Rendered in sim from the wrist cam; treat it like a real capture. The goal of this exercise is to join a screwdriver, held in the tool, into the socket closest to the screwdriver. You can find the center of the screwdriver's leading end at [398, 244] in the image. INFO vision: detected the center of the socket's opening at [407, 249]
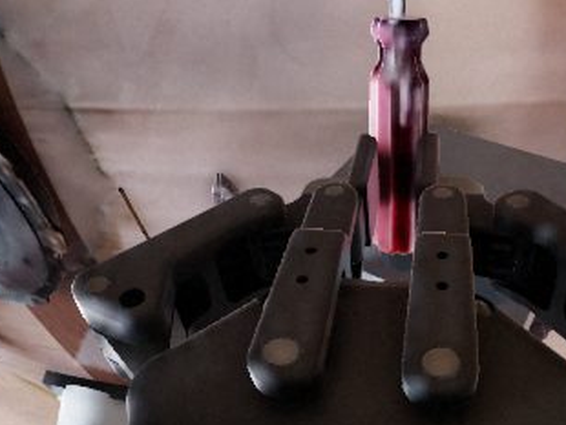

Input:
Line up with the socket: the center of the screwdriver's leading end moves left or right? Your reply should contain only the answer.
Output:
right
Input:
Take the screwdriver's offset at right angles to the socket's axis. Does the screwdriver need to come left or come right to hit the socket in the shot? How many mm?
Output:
Right, 3.4 mm
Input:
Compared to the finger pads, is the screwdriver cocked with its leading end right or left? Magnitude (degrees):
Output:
1 degree left
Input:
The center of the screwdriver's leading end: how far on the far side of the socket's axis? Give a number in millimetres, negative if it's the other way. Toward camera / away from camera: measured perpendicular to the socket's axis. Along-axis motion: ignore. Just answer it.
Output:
-8.8
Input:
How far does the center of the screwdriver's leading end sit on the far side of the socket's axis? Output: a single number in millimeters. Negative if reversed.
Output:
-8.8
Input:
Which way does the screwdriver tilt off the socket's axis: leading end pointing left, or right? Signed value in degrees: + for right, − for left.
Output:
-3
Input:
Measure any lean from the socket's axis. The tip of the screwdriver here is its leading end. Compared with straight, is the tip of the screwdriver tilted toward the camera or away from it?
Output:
The tip is tilted 19° toward the camera.
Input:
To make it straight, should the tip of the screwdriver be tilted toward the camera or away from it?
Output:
The tip should be tilted 19° away from the camera.
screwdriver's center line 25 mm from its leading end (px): [398, 185]
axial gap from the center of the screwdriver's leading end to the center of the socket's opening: 14.4 mm
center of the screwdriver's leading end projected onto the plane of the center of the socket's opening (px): [399, 267]
